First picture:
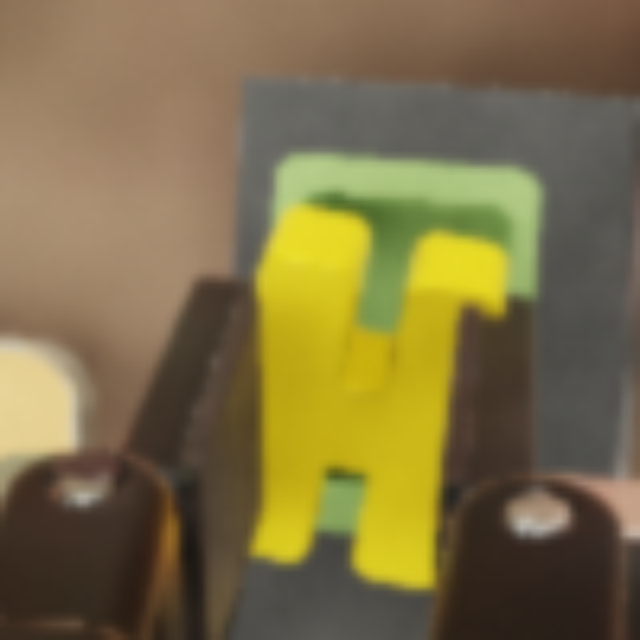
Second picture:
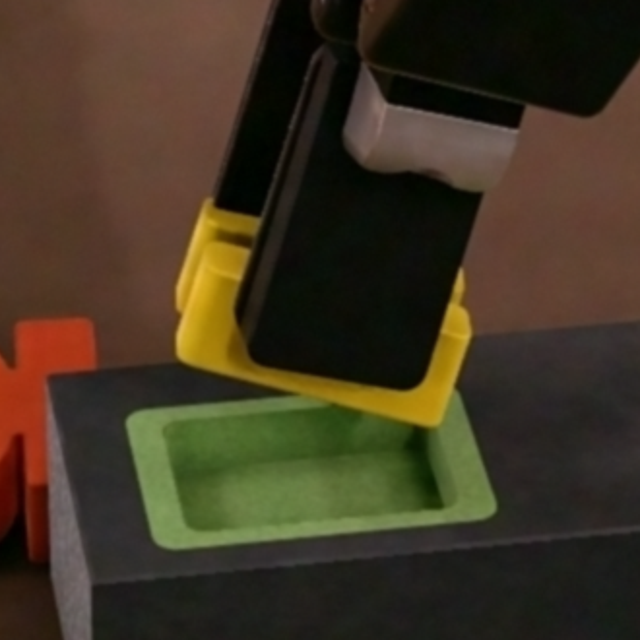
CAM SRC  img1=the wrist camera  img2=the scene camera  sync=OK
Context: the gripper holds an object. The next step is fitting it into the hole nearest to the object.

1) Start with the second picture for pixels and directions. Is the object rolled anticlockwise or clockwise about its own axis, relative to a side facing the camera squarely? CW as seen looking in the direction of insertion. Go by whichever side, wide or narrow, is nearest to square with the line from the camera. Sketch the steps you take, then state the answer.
Across its leading end, its midline runs from (175, 323) to (435, 392)
Square to the camera, that would run from (176, 315) to (435, 401)
So it's rolled about 9° anticlockwise
Answer: Anticlockwise

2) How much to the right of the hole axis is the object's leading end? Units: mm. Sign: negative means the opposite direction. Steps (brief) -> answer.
Leading end at (306, 358), hole at (309, 464)
Gap along the axis ≈ 15.2 mm
Pushed straight in, it lands at (305, 463)
Its miss has a component of 4.2 px to the left
Scale that way ≈ 8.38 px/mm
Offset = 4.2 / 8.38 = 0.5 mm
Answer: -0.5

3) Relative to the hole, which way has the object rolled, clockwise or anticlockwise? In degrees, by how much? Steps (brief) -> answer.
Across its leading end, its midline runs from (175, 323) to (435, 392)
Matched to the hole, that would run from (176, 333) to (432, 382)
So it's rolled about 9° clockwise
Answer: Clockwise, 9°

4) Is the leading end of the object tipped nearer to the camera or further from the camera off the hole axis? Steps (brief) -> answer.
If it were straight, the object would be seen about 56° from end-on
It's seen about 67° from end-on
Its rear end leans 67 - 56 = 11° further from the camera, so its leading end points nearer to the camera
Answer: Nearer

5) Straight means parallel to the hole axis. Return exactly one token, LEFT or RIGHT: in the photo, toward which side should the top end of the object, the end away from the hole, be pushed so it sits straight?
LEFT

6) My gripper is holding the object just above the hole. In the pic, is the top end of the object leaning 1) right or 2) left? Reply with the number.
1

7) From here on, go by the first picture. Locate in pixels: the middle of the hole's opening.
(396, 352)

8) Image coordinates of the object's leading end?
(368, 369)

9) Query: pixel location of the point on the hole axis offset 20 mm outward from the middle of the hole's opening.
(355, 382)

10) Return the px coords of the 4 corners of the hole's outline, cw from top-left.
(300, 192), (513, 207), (492, 512), (284, 490)

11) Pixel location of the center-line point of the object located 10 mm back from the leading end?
(357, 418)

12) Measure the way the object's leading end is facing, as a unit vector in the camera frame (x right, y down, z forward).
[0.09, -0.40, 0.91]

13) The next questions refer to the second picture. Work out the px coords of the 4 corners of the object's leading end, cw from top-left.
(174, 285), (430, 352), (440, 432), (175, 363)

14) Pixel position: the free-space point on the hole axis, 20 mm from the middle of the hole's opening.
(310, 324)

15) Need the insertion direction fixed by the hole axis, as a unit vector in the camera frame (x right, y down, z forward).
[-0.03, 0.84, 0.54]

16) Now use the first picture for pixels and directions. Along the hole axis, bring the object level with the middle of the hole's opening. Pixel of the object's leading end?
(398, 348)

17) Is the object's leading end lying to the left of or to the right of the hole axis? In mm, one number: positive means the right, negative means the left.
+0.2
